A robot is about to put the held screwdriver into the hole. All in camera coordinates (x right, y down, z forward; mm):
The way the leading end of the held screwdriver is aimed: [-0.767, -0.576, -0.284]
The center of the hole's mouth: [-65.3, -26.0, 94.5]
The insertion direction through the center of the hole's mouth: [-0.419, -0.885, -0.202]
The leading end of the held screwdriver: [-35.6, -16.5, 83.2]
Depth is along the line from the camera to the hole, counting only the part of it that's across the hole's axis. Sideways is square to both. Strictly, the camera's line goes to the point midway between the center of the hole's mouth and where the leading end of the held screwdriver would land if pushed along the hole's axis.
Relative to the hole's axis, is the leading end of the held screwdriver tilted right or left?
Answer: Left

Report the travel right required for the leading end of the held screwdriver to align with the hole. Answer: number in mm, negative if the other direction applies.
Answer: -15.7

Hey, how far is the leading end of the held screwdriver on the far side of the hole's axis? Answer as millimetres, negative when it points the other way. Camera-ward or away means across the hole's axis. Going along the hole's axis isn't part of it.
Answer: -22.5
